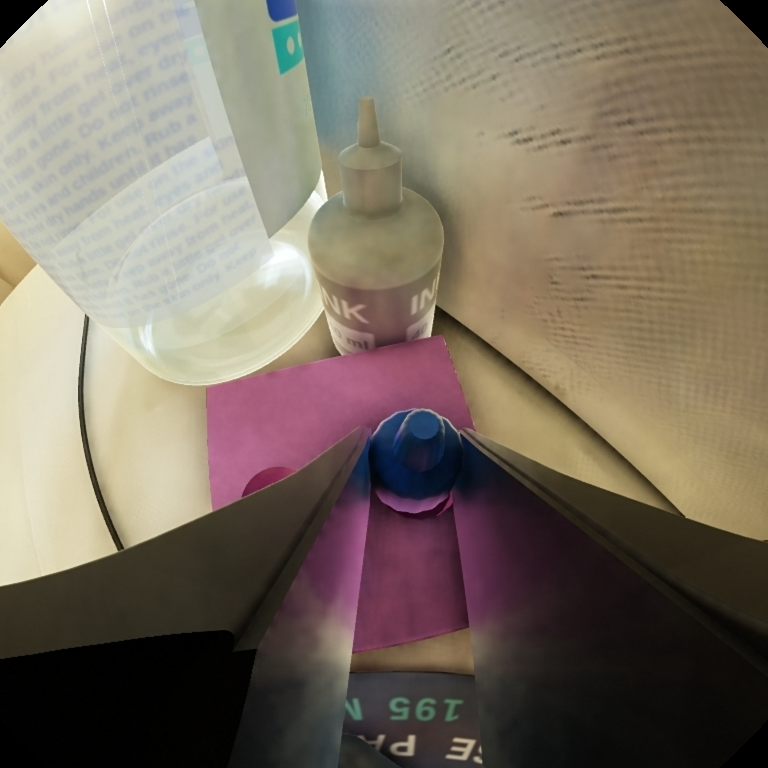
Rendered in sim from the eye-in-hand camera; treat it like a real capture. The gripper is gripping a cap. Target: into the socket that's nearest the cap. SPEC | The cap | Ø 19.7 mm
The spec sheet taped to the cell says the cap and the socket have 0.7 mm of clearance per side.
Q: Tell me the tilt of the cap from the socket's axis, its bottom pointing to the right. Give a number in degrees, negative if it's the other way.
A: -1.1
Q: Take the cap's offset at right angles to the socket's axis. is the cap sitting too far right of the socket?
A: no
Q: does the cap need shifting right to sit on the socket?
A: yes
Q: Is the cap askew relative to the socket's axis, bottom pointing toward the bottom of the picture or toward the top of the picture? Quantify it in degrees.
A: Down, 2.1°
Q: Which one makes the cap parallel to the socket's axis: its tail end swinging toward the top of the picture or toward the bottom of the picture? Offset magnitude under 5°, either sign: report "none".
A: none
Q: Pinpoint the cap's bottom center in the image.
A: (412, 469)
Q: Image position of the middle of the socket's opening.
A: (418, 477)
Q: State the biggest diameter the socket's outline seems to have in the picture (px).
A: 86 px
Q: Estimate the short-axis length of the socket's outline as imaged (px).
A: 82 px
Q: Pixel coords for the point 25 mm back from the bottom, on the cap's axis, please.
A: (422, 431)
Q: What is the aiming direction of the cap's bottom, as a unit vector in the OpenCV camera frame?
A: [0.01, 0.46, 0.89]
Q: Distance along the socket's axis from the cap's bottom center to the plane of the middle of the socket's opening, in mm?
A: Can't tell exactly from nearly end-on: about 7 to 18 mm. A look from the side would help.
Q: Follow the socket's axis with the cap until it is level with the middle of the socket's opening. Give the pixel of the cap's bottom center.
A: (410, 476)
